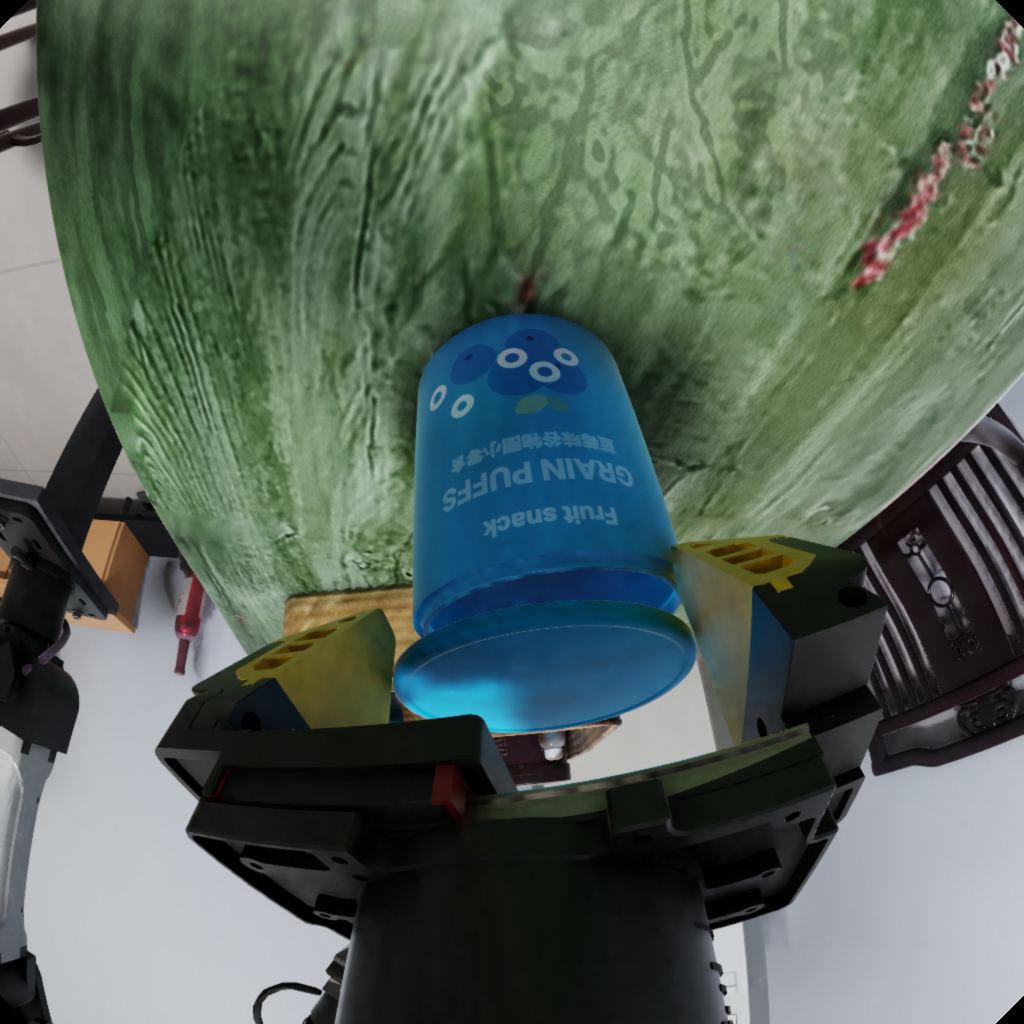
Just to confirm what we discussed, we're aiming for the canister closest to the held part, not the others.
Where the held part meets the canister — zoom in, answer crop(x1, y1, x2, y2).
crop(320, 360, 880, 920)
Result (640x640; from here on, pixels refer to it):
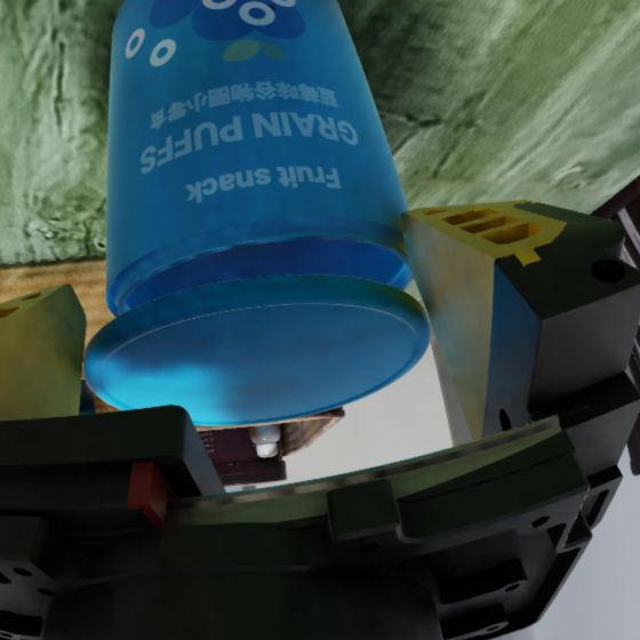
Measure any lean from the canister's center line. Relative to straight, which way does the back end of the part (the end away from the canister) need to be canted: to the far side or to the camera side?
Far side
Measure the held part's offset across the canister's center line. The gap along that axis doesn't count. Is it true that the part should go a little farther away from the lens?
No
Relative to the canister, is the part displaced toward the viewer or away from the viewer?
Away from the viewer
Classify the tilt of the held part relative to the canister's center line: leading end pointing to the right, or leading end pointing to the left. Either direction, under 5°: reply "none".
none
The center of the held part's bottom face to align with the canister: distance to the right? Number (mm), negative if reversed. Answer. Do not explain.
5
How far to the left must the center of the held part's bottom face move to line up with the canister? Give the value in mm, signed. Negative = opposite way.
-5
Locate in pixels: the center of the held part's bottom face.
(258, 362)
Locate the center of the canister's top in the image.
(268, 305)
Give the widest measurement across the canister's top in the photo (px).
300
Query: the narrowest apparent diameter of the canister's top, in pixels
104
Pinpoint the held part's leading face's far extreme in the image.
(266, 410)
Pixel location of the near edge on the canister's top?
(261, 239)
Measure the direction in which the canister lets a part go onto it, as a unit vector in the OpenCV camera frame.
[-0.10, -0.83, 0.55]
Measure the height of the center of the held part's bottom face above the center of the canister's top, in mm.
17
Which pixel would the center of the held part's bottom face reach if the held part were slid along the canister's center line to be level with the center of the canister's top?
(251, 309)
